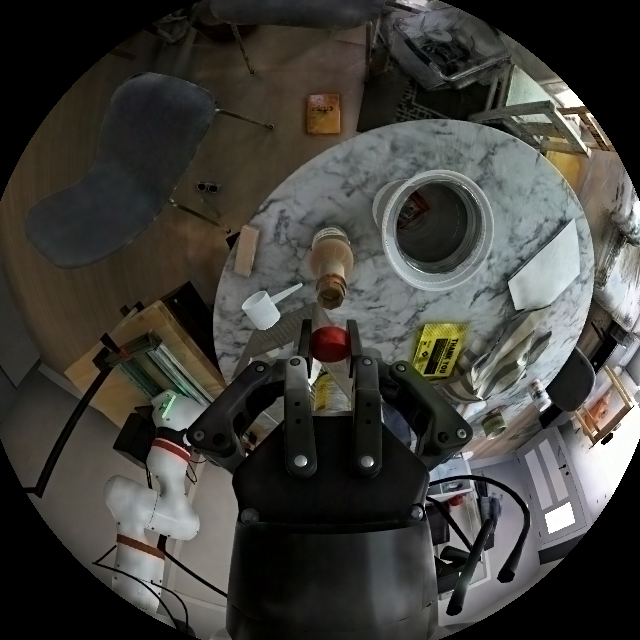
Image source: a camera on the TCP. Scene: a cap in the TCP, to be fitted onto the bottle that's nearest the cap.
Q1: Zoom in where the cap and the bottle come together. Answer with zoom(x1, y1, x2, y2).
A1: zoom(270, 260, 370, 360)
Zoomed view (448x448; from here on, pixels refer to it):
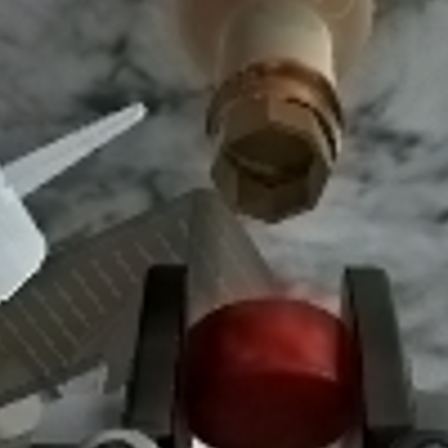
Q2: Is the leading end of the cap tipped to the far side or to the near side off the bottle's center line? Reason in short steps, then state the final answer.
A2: Leading end at (266, 348)
10 mm back along its center line: (265, 403)
If it were straight, that would be at (265, 392)
The difference has a component of 11.7 px to the far side
At about 5.13 px/mm, that's 11.7 / 5.13 = 2.3 mm
Its back end leans asin(2.3 / 10) = 13° that way, so its leading end points to the near side
=> Near side
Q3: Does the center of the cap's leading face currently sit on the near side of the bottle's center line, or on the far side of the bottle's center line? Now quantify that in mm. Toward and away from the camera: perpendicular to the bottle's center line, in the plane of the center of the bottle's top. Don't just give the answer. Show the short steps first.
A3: Leading end at (266, 348), bottle at (269, 173)
Gap along the axis ≈ 36.4 mm
Pushed straight on, it lands at (268, 218)
Its miss has a component of 45.6 px to the far side
Scale that way ≈ 4.85 px/mm
Offset = 45.6 / 4.85 = 9.4 mm
=> 9.4 mm to the far side
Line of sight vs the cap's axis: 53°
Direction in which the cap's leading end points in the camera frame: [0.04, -0.75, 0.66]
